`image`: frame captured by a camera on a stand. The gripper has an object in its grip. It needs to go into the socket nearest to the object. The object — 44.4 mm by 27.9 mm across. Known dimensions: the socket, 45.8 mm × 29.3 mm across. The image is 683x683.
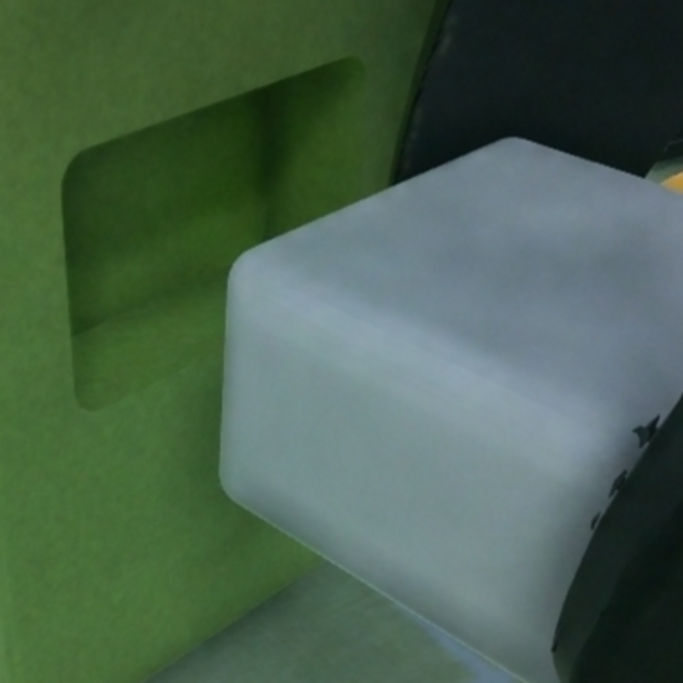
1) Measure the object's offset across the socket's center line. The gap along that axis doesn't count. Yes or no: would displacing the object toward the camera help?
Yes
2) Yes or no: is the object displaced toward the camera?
No
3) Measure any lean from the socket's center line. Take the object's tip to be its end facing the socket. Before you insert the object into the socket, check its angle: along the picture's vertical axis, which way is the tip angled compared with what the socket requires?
Up
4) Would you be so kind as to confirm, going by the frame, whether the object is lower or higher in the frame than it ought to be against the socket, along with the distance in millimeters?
Lower, 2.2 mm
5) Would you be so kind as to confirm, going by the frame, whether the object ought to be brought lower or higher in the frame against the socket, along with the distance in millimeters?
Higher, 2.2 mm
